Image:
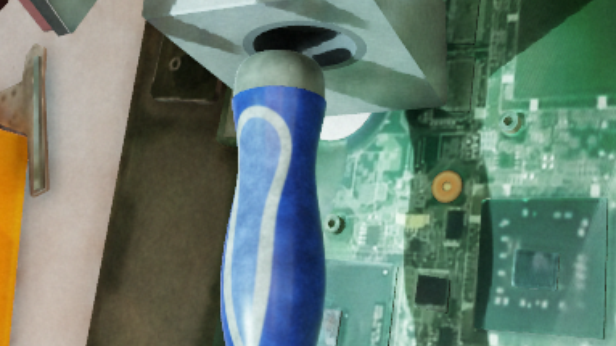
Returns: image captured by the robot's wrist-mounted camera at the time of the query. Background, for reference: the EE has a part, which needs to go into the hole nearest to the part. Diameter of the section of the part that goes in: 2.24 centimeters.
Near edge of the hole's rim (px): (306, 25)
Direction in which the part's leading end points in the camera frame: [0.02, -0.95, 0.30]
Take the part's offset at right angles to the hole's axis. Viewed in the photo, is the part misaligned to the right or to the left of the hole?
Left
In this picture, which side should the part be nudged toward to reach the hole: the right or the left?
It should be nudged toward the right.
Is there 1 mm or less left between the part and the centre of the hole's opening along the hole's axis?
Yes
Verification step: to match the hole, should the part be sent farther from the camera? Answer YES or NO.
NO
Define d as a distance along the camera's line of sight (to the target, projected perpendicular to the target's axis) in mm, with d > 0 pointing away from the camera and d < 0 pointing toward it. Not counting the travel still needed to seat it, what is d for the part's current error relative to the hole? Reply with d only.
4.8
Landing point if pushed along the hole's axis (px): (281, 54)
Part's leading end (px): (281, 57)
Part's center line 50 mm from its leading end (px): (274, 255)
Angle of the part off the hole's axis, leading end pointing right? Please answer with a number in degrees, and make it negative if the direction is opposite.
-1
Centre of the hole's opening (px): (304, 47)
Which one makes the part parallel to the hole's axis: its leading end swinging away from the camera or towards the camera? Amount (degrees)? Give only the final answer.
0 degrees
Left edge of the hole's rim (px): (252, 44)
